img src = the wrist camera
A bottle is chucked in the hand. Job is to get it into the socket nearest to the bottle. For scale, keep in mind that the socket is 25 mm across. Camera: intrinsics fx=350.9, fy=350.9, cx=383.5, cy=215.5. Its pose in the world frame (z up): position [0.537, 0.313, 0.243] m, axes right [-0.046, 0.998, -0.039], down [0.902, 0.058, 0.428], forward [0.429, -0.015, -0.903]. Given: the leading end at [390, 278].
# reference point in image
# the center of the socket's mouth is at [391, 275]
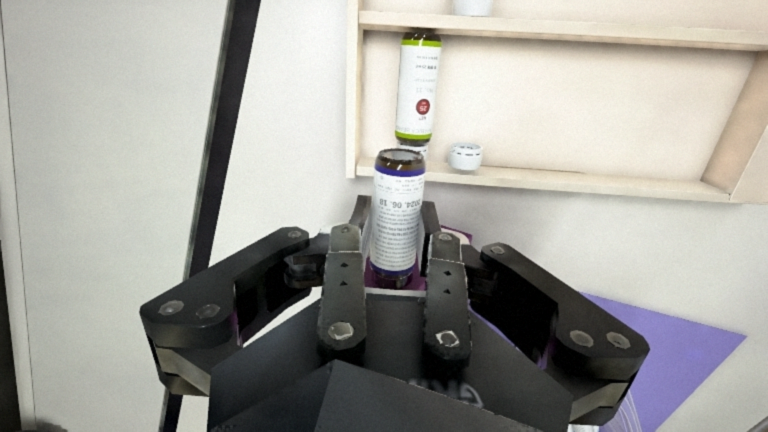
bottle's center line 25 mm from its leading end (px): [393, 239]
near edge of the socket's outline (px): [390, 288]
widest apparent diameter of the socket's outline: 44 px
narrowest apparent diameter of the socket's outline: 25 px
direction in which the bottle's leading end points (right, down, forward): [-0.06, 0.90, 0.44]
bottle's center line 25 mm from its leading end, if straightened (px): [393, 238]
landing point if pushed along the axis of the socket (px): [390, 284]

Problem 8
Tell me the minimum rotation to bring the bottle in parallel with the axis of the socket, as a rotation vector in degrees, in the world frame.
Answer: [0, 0, 1]

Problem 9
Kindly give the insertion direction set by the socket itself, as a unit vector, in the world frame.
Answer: [1.00, 0.00, 0.00]

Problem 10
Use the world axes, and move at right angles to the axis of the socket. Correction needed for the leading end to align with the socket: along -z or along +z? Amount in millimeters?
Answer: 9 mm -z

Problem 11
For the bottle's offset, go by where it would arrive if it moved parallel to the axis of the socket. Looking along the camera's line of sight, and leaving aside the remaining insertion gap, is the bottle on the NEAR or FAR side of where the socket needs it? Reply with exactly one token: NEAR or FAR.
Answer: NEAR

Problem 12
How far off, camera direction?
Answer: 9 mm too close to the camera.
